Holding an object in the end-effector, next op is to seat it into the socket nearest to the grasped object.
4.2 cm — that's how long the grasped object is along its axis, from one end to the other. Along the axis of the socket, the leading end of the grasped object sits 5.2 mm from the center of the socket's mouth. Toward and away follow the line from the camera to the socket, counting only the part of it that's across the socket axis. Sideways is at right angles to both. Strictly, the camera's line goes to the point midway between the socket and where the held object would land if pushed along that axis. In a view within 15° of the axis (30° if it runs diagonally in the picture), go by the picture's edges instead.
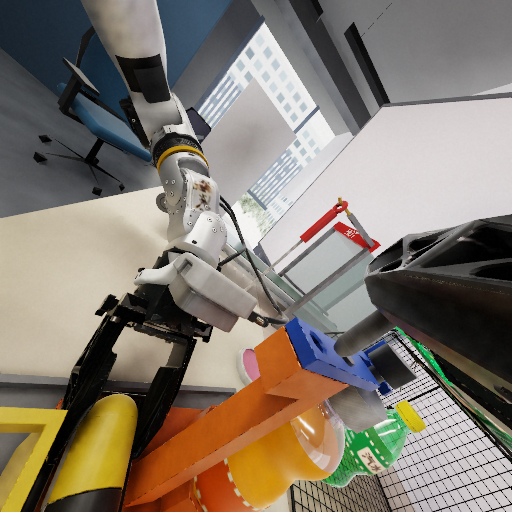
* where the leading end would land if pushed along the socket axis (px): [325, 359]
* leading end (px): [336, 351]

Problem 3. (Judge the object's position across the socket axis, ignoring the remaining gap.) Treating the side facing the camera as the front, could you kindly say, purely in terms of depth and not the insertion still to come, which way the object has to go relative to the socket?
Toward the back
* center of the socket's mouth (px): [318, 342]

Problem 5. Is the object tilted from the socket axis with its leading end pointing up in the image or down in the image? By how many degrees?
down, 1°

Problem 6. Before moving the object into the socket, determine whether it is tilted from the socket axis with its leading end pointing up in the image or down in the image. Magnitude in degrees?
down, 1°
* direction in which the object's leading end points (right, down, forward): [-0.71, 0.67, 0.23]
